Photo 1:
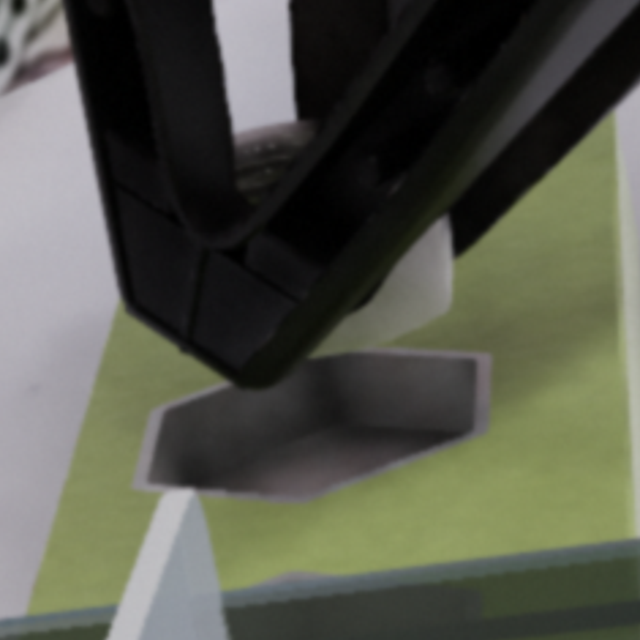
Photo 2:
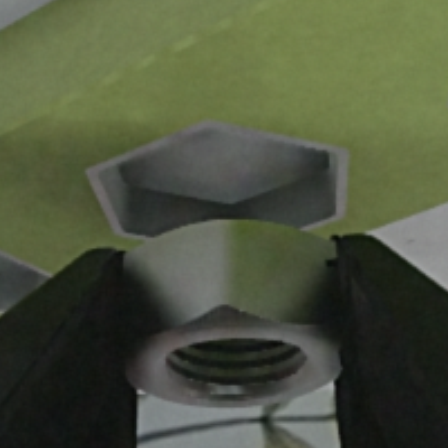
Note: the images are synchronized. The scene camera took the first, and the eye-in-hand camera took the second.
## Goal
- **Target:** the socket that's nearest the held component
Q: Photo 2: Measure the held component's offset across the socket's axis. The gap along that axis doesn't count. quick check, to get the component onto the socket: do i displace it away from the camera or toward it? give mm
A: away from the camera, 3 mm
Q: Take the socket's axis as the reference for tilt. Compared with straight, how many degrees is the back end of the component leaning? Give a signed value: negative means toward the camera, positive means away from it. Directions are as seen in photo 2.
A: -7°
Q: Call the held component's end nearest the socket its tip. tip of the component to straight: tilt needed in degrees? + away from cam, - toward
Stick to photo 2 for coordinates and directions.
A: -7°
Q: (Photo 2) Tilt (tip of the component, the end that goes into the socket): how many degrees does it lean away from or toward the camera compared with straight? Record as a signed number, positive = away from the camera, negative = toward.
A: 7°
